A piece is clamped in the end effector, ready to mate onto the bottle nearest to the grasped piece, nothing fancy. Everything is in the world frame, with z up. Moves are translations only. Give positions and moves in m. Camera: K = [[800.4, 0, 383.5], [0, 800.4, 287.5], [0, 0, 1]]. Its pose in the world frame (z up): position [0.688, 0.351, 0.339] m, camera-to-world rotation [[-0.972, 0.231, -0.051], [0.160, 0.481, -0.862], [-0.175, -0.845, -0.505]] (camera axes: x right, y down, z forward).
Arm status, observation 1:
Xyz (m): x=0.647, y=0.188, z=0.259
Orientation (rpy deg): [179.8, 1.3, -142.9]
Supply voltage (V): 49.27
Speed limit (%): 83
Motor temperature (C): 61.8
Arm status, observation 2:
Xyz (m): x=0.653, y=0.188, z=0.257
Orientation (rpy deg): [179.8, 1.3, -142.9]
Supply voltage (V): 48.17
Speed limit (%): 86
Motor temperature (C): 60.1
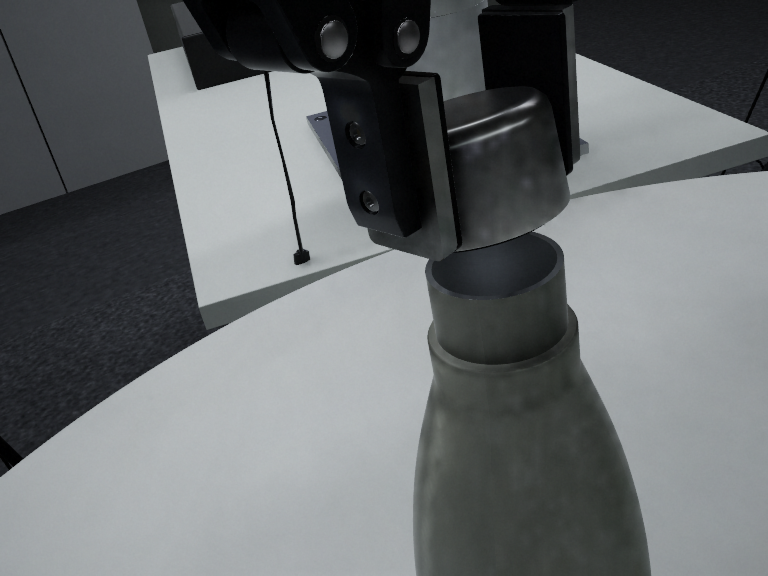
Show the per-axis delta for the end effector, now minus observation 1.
x=0.006, y=0.000, z=-0.002
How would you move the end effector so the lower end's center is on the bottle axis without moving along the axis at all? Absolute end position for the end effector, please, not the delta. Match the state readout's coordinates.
x=0.653, y=0.191, z=0.257
